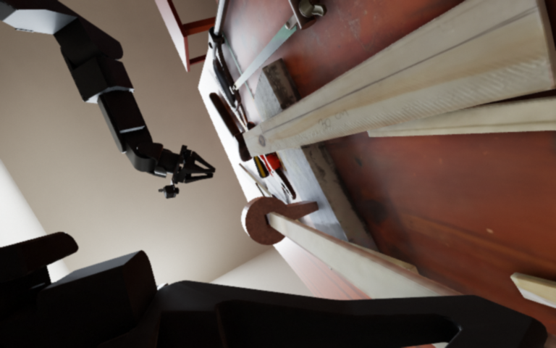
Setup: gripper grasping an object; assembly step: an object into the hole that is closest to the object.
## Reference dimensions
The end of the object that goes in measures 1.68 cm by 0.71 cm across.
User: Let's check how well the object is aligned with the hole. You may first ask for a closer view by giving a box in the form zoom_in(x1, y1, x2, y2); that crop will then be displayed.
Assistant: zoom_in(230, 170, 330, 270)
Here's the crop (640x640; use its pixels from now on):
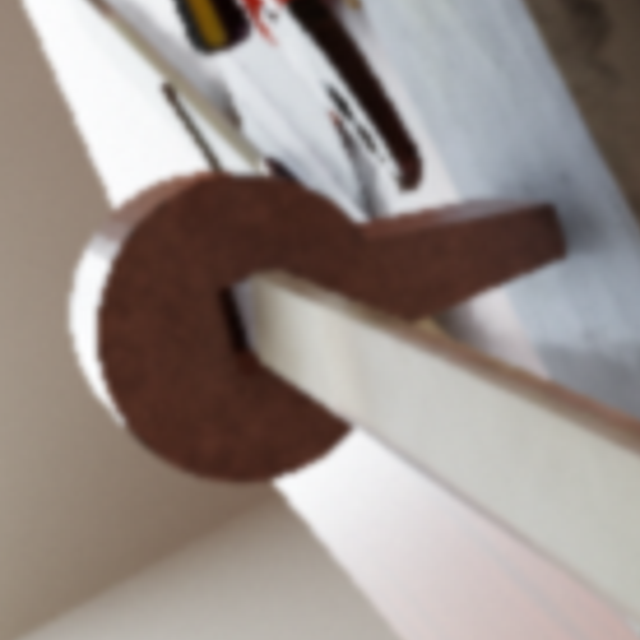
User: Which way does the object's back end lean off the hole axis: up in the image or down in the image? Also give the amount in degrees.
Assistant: Down, 1°
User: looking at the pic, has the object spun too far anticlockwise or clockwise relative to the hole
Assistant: clockwise
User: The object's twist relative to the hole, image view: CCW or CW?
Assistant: CW
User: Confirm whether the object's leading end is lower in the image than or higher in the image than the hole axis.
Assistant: Higher
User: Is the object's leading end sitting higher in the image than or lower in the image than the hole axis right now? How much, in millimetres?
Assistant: Higher, 4.3 mm
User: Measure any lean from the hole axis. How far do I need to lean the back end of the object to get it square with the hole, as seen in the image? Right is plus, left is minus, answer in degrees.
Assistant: 2°
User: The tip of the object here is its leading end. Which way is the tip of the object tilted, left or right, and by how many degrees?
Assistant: Right, 2 degrees
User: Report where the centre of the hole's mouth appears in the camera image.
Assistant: [249, 327]
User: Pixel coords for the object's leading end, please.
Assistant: [270, 315]
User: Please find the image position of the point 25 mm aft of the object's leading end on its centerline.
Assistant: [298, 332]
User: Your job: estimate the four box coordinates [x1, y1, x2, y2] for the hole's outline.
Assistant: [219, 280, 278, 375]
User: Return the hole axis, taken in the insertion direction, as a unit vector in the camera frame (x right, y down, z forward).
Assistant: [-0.25, 0.07, 0.97]
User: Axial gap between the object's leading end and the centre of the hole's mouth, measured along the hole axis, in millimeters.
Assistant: Unclear from nearly end-on: probably 0 to 26 mm. A look from the side would settle it.
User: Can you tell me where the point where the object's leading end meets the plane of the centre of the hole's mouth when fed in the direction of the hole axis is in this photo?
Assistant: [247, 305]
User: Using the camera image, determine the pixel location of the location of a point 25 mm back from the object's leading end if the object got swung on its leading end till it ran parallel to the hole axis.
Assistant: [303, 329]
